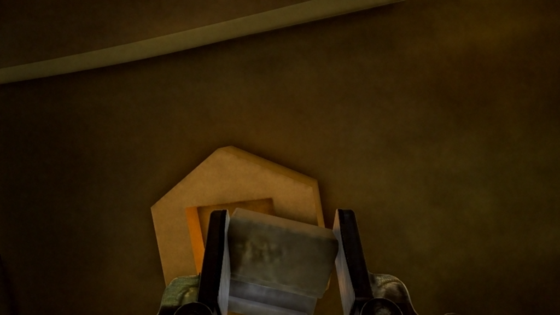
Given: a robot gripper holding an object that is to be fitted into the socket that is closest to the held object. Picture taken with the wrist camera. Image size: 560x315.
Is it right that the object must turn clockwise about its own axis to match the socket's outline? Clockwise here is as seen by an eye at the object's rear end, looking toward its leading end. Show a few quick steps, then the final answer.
Across its leading end, its midline runs from [225, 253] to [321, 275]
Matched to the socket, that would run from [224, 272] to [322, 256]
So it's rolled about 23° clockwise
So: No

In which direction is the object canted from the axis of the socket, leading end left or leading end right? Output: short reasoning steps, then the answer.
Leading end at [273, 264]
10 mm back along its center line: [273, 273]
If it were straight, that would be at [267, 274]
The difference has a component of 5.4 px right
At about 2.4 px/mm, that's 5.4 / 2.4 = 2.3 mm
Its rear end leans asin(2.3 / 10) = 13° that way, so its leading end points left
So: Left

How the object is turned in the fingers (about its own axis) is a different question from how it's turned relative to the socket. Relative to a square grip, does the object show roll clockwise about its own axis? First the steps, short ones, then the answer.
Across its leading end, its midline runs from [225, 253] to [321, 275]
Square in the fingers, that would run from [223, 264] to [322, 263]
So it's rolled about 14° clockwise
So: Yes

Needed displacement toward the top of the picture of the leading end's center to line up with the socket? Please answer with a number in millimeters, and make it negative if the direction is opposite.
2.5
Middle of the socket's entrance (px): [235, 246]
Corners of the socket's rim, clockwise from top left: [184, 207], [272, 196], [287, 287], [200, 292]
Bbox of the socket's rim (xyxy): [184, 196, 287, 292]
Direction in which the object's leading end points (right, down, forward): [-0.01, -0.07, 1.00]
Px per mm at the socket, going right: 2.0
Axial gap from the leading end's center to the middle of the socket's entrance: 10.4 mm
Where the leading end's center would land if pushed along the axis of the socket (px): [278, 255]
